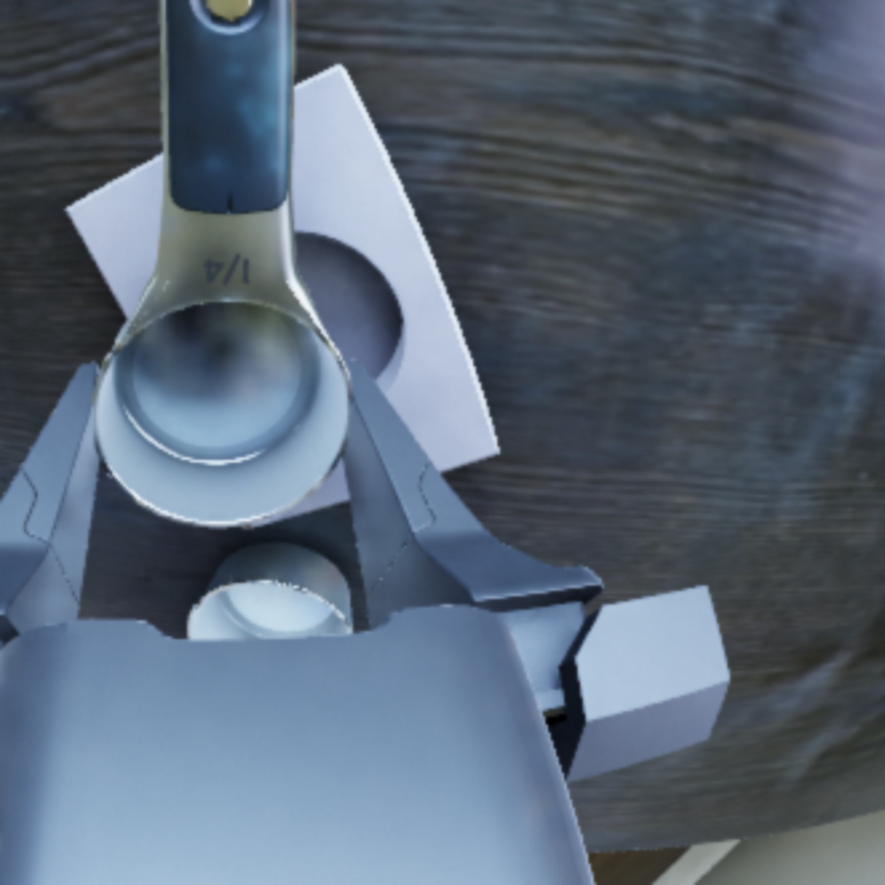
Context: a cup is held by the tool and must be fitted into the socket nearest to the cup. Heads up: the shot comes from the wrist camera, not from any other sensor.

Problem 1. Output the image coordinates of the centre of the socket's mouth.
(297, 337)

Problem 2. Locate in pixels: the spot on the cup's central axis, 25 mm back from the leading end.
(223, 421)

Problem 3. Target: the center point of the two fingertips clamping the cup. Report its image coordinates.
(210, 373)

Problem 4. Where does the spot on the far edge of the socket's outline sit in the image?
(258, 423)

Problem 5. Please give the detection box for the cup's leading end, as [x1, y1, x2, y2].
[111, 272, 319, 461]

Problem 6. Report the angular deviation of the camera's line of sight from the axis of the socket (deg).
22.0°

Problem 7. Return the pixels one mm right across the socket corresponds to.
3.7

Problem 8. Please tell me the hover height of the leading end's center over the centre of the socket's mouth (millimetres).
13.9 mm

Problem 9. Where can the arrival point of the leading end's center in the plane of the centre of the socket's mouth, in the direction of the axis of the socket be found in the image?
(228, 352)

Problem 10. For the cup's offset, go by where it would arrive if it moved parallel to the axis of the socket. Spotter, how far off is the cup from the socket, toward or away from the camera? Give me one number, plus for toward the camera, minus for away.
-12.3 mm

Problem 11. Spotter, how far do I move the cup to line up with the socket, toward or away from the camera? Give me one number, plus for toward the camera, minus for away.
+12.3 mm

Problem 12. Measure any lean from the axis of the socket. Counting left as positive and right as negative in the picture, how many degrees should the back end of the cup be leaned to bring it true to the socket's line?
15.5°

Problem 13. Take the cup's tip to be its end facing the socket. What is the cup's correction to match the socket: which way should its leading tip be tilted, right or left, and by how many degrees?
Right, 15.5 degrees

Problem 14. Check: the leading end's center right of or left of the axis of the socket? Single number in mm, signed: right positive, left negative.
-15.6

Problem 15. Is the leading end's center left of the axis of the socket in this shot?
Yes
